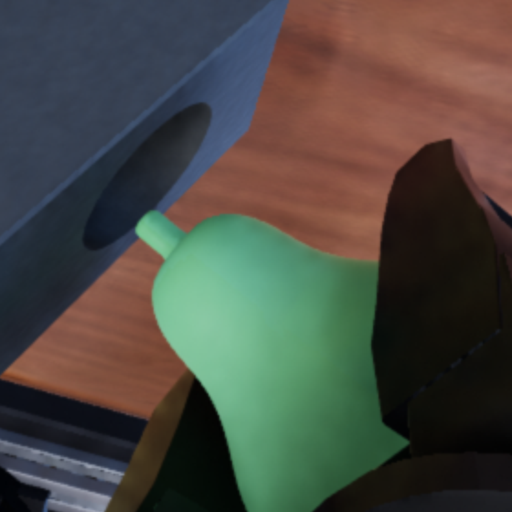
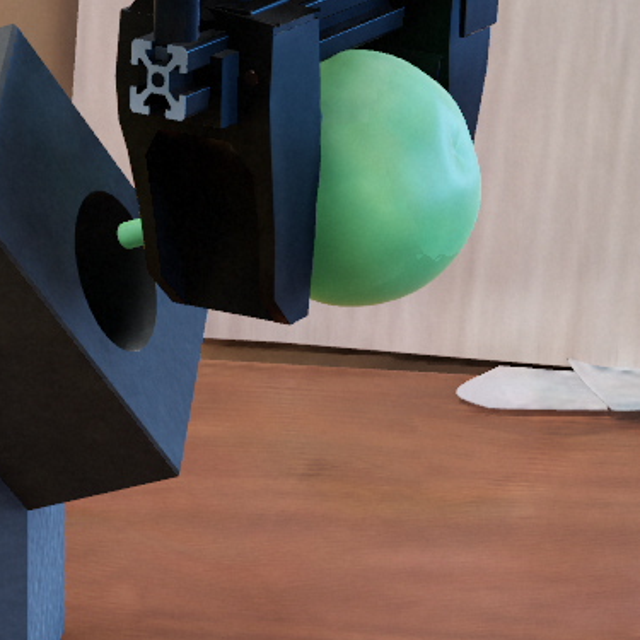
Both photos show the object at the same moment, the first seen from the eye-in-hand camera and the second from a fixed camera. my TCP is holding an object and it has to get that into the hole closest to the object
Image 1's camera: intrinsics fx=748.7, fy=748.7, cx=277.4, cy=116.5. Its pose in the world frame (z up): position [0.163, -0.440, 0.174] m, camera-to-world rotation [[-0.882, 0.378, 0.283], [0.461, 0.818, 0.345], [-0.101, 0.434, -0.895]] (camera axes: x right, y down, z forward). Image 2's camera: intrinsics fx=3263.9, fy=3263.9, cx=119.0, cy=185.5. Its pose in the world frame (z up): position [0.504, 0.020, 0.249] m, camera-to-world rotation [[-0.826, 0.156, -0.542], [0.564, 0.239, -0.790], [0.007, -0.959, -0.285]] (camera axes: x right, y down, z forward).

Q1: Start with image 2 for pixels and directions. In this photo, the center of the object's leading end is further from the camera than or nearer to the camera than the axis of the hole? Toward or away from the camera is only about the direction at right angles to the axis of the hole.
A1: Nearer

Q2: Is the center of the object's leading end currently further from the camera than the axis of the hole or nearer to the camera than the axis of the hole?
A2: Nearer

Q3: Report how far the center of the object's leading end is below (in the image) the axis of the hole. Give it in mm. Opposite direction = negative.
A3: -5.2

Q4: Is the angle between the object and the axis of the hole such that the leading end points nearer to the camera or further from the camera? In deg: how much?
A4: 0°
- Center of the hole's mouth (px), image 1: (150, 177)
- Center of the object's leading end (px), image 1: (143, 219)
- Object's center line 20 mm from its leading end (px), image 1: (253, 311)
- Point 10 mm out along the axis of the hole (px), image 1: (202, 219)
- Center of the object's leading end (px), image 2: (121, 236)
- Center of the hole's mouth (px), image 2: (116, 270)
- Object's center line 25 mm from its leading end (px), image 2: (256, 202)
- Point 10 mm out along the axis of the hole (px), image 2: (169, 257)
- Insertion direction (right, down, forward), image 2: [-0.87, 0.24, 0.44]
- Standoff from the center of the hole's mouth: 4.1 mm
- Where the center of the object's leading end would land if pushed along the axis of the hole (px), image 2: (99, 242)
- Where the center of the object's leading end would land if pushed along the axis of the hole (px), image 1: (121, 201)

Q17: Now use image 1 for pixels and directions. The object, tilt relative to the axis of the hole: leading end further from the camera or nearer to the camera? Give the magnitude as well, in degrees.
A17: 1° nearer
